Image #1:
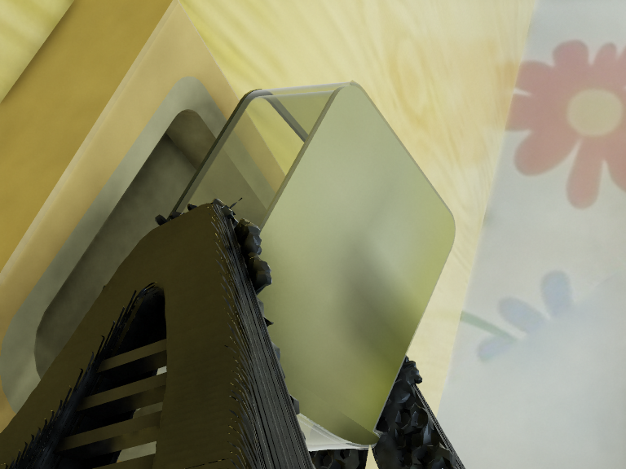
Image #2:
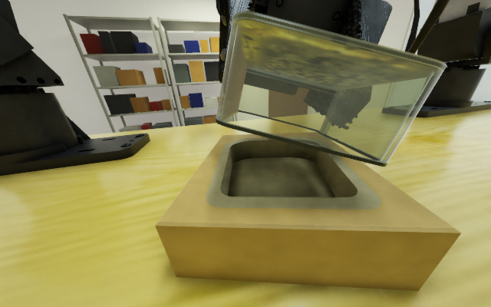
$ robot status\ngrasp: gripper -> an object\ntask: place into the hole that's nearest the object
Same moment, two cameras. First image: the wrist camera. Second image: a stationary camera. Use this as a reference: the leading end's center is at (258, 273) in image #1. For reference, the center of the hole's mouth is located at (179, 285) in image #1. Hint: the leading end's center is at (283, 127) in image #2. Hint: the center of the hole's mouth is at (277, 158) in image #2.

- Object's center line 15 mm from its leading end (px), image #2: (295, 91)
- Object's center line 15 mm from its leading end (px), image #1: (312, 285)
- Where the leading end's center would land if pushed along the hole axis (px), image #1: (188, 256)

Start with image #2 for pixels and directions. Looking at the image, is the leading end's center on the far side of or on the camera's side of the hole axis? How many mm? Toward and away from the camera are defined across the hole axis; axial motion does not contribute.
6.1 mm to the camera's side

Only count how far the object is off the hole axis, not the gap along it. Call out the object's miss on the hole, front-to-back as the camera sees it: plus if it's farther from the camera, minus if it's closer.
-6.1 mm
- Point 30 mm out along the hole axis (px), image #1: (303, 319)
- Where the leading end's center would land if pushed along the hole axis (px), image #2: (282, 163)
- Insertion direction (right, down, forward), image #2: [0.06, 0.92, 0.40]
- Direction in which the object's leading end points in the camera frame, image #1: [-0.72, -0.10, 0.69]

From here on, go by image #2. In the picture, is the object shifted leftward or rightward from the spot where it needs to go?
It's shifted rightward.

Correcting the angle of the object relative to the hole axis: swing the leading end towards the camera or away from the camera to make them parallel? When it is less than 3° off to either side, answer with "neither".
Away

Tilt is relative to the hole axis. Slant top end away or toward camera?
toward

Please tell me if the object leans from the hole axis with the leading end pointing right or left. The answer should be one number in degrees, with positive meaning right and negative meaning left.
-15.5

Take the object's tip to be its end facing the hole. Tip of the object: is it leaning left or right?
Left.
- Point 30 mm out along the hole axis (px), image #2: (279, 97)

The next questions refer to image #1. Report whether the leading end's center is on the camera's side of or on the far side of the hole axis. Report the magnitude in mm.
0.5 mm to the far side
